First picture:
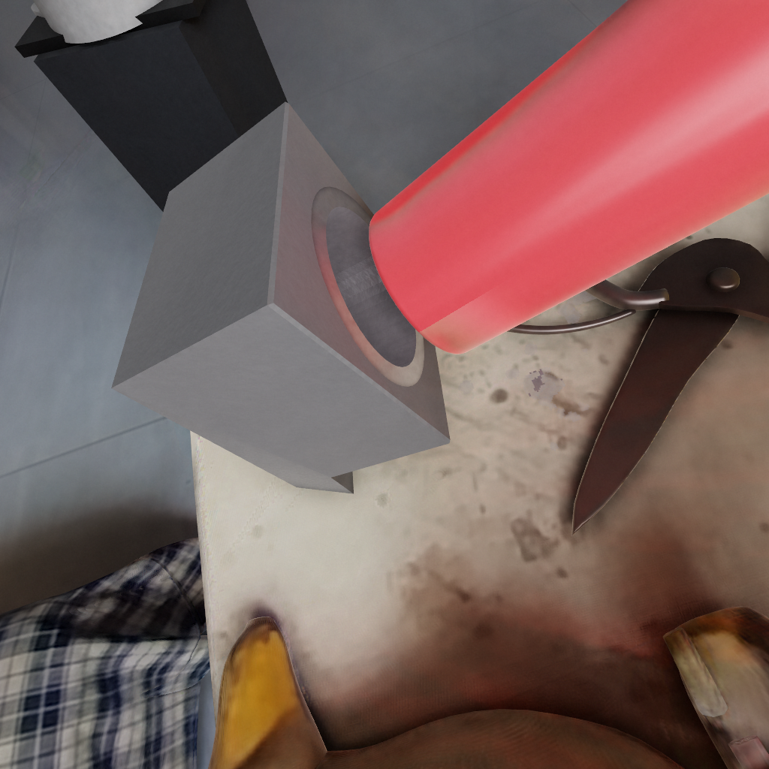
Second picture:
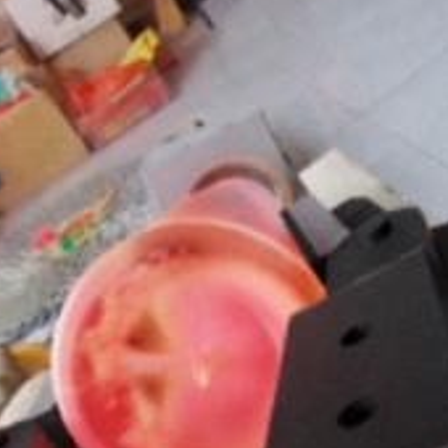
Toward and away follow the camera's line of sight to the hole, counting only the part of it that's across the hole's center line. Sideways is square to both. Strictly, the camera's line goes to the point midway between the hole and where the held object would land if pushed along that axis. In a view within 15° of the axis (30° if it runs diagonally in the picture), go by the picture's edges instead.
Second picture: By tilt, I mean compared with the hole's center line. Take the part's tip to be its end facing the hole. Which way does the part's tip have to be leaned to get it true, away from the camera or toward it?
Toward
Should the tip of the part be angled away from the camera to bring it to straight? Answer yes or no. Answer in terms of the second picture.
no
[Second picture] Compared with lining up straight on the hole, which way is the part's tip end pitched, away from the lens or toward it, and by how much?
Away from the lens, 12°
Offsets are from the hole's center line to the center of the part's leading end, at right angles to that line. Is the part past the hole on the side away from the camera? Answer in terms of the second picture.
Yes
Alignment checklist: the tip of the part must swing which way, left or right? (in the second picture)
left
